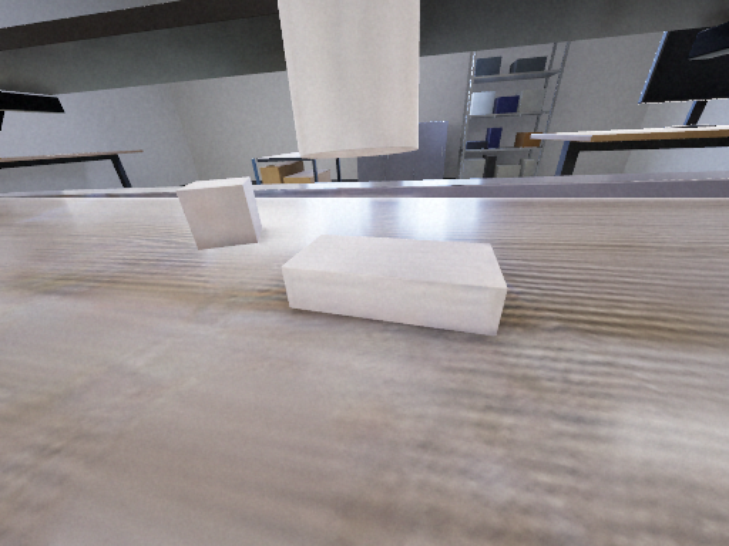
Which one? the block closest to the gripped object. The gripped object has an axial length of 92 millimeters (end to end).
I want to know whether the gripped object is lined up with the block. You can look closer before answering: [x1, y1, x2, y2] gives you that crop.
[80, 0, 520, 440]
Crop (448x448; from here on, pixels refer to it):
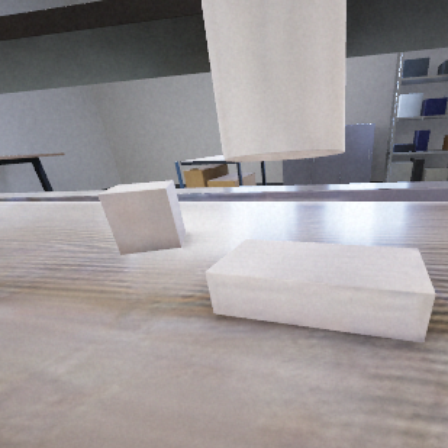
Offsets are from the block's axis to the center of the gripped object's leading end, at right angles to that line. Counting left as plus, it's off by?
8.5 mm
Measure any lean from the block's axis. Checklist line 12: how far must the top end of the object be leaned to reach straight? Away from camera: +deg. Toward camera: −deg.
-6°
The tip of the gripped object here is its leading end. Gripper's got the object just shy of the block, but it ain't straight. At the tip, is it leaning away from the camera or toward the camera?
Toward
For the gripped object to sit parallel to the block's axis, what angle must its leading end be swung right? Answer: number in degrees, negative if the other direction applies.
-2
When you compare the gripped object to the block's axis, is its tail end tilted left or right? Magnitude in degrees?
2° left
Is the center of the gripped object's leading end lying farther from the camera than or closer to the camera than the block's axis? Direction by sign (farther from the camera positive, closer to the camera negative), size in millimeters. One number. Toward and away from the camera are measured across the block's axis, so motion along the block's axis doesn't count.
-1.6
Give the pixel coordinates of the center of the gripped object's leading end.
(284, 156)
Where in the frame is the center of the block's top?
(317, 259)
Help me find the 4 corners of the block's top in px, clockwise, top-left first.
(203, 271), (245, 238), (418, 247), (436, 294)
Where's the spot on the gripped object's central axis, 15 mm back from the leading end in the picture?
(279, 85)
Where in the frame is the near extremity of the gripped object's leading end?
(279, 152)
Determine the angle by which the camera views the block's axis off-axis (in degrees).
66
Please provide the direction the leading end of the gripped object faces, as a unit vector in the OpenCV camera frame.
[0.06, 0.93, 0.36]
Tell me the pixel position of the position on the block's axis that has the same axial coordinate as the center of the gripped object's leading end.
(317, 154)
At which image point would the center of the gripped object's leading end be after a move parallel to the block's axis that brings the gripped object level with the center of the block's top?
(289, 262)
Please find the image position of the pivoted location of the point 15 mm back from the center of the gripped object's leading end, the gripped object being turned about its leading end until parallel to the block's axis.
(280, 83)
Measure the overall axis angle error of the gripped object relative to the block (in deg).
7
